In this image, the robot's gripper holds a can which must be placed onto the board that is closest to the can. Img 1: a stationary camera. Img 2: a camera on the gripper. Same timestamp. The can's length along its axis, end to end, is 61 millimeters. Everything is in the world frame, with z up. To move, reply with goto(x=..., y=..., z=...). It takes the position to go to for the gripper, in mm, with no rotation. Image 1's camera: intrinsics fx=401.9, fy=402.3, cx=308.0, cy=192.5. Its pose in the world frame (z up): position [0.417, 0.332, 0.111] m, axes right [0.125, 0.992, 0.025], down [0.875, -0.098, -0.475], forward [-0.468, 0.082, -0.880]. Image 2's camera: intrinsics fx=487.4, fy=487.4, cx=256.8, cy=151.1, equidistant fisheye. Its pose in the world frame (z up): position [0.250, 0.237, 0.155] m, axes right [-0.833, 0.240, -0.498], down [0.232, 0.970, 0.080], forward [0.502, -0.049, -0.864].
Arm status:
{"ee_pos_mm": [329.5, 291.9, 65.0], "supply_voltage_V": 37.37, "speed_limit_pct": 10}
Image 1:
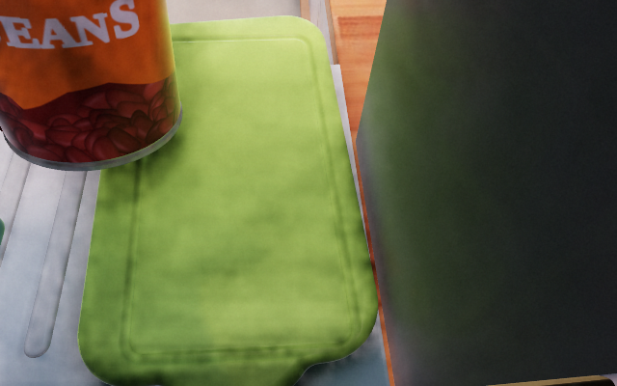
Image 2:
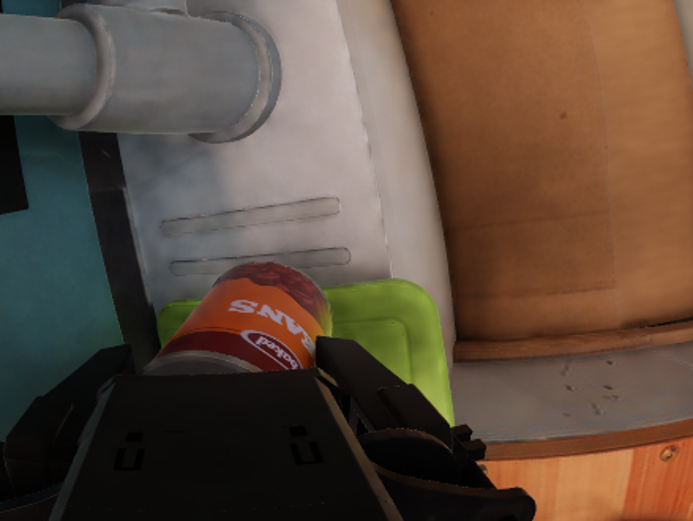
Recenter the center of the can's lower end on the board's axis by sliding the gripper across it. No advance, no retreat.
goto(x=340.9, y=325.3, z=65.0)
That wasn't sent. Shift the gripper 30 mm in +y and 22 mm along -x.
goto(x=307.5, y=321.9, z=65.0)
